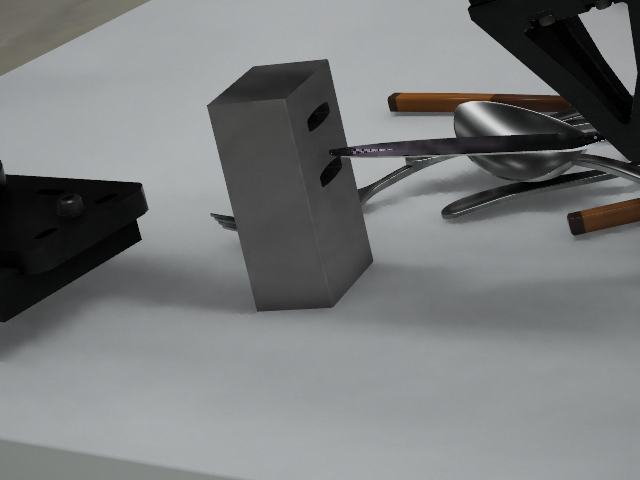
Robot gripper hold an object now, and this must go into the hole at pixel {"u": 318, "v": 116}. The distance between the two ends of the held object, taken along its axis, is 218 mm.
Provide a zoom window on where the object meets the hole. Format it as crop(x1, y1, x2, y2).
crop(280, 50, 490, 260)
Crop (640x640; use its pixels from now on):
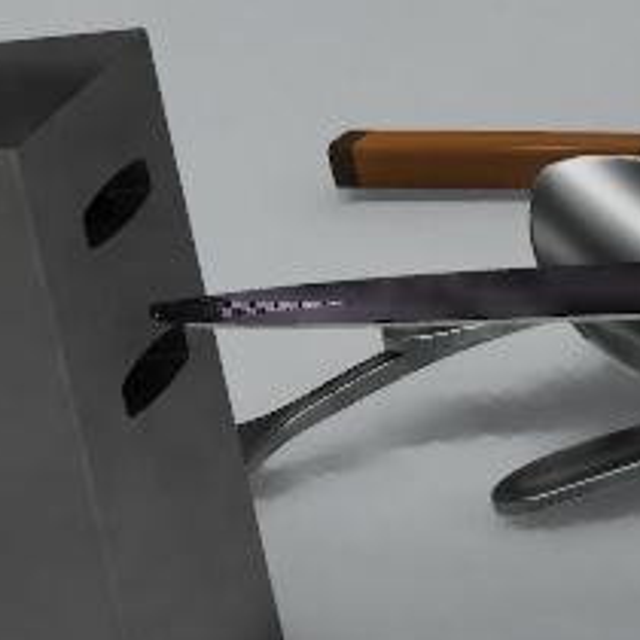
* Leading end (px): (147, 310)
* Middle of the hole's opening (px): (117, 202)
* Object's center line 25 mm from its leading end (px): (338, 303)
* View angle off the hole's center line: 65.3°

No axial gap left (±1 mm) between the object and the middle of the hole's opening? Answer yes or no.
No
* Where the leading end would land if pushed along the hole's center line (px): (106, 313)

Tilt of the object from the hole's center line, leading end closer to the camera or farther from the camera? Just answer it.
Closer

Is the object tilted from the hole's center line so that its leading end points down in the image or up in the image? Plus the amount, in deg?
2.3° up

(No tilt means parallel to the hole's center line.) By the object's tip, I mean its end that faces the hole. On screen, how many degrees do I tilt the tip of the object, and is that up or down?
2.3°, down

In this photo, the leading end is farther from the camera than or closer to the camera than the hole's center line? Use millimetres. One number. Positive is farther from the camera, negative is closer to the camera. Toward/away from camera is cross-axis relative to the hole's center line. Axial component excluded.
-6
